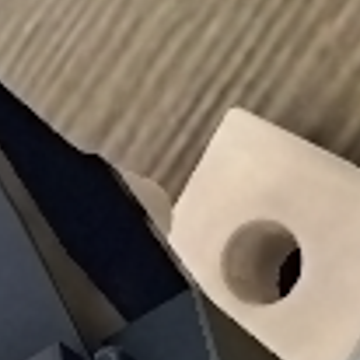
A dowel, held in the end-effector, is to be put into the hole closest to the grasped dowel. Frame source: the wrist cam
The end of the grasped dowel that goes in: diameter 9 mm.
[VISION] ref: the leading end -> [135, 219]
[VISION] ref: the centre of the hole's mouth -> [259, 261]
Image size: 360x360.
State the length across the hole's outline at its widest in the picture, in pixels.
86 px
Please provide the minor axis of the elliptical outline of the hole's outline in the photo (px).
79 px
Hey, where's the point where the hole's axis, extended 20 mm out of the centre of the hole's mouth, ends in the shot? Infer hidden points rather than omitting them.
[170, 228]
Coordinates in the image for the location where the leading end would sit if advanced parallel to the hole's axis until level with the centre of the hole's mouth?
[228, 253]
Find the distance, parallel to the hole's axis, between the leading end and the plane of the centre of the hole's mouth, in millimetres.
20.4 mm
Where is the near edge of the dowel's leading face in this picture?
[171, 233]
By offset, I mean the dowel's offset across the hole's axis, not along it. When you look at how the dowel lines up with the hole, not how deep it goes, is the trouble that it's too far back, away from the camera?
Yes
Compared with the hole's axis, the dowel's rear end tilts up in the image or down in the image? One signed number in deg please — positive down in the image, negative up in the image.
1
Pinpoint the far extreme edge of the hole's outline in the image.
[222, 248]
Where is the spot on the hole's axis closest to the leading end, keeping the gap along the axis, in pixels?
[168, 227]
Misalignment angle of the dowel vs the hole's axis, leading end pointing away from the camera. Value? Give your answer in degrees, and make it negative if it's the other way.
4
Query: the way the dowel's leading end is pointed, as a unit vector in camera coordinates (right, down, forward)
[0.61, 0.25, 0.75]
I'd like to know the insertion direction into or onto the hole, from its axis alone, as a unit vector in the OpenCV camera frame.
[0.66, 0.29, 0.70]
